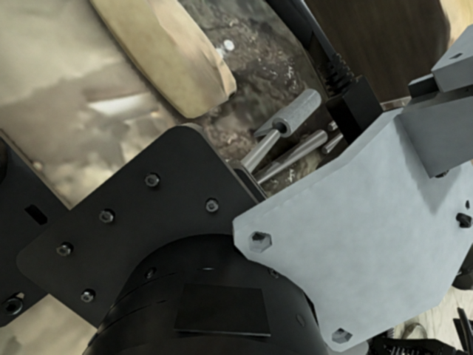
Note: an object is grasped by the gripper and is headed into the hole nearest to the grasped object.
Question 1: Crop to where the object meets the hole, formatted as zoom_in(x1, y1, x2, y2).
zoom_in(210, 80, 310, 180)
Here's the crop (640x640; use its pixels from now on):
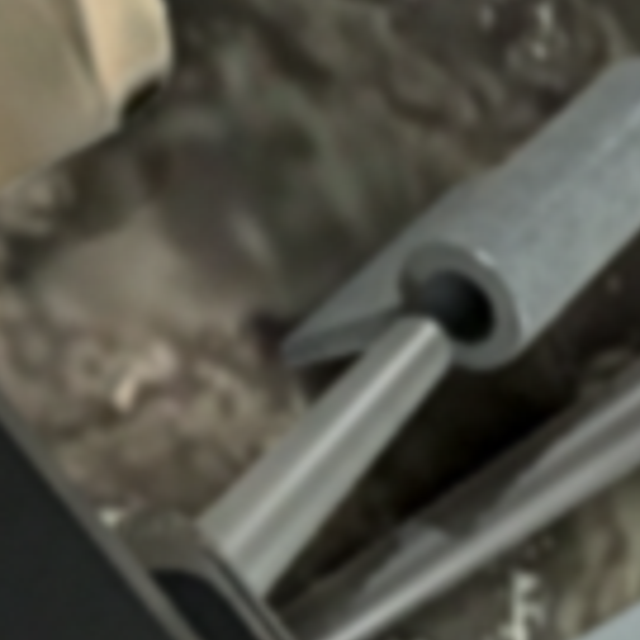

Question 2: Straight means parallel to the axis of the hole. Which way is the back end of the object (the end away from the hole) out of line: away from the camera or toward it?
Toward it

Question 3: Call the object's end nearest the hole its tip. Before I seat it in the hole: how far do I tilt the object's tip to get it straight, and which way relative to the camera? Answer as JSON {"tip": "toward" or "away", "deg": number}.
{"tip": "toward", "deg": 6.7}

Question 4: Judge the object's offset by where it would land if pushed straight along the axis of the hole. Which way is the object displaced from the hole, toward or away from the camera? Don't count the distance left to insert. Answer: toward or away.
away

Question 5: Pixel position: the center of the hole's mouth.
[458, 307]

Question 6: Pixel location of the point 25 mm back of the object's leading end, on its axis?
[339, 436]

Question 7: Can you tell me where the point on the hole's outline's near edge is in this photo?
[480, 286]

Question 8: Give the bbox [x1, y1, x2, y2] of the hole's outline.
[422, 269, 495, 344]

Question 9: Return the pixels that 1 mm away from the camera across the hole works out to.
4.5

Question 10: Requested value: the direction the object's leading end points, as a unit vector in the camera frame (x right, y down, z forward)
[0.58, -0.65, 0.49]

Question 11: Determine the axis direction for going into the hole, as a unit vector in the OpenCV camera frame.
[0.65, -0.65, 0.39]

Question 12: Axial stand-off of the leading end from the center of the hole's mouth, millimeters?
4.7 mm

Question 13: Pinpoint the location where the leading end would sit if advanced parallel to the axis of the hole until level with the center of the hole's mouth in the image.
[441, 325]
